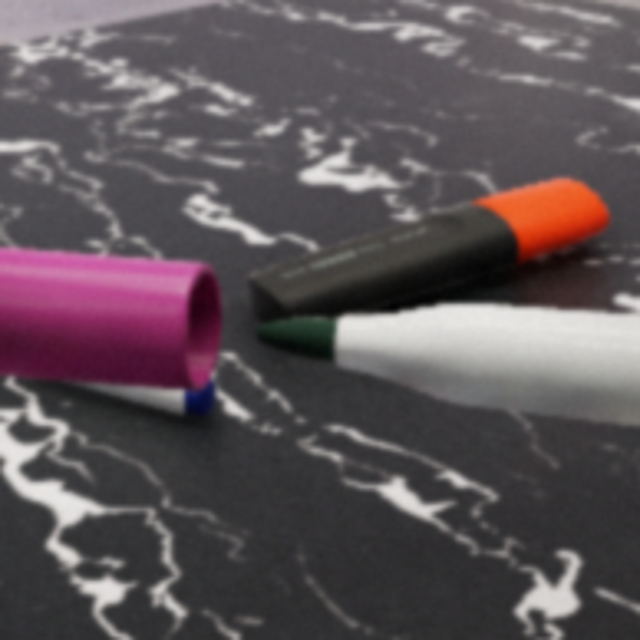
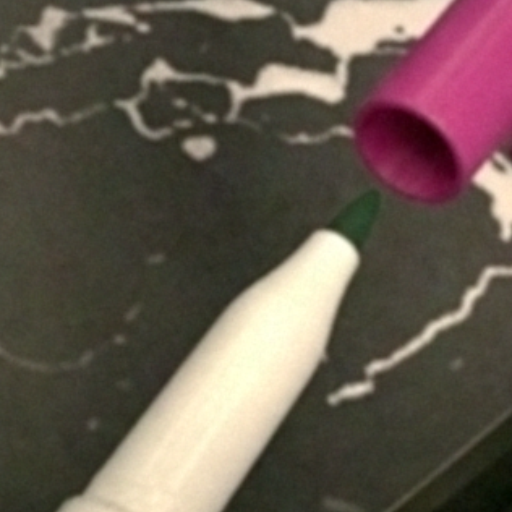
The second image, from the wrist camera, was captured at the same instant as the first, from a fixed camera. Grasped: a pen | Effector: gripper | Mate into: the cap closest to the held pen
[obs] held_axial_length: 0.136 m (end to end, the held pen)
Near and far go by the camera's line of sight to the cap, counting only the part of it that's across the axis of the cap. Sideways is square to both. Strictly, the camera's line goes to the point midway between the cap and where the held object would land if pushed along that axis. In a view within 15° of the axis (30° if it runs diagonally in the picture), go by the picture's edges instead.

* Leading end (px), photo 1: (256, 333)
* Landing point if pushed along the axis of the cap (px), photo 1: (204, 328)

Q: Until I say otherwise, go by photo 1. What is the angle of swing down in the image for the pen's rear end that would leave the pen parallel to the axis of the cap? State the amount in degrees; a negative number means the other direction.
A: -1

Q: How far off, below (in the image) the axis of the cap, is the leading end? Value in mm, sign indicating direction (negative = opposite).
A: 0
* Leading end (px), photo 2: (378, 190)
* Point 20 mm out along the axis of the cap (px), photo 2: (270, 315)
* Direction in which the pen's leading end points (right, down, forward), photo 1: [-0.95, -0.05, 0.31]
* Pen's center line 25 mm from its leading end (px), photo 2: (210, 423)
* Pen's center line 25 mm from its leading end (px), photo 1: (572, 364)

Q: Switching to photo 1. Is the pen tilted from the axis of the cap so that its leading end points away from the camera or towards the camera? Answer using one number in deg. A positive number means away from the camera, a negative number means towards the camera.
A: -4
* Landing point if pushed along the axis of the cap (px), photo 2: (407, 155)
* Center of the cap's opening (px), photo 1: (203, 327)
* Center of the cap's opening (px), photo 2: (407, 153)
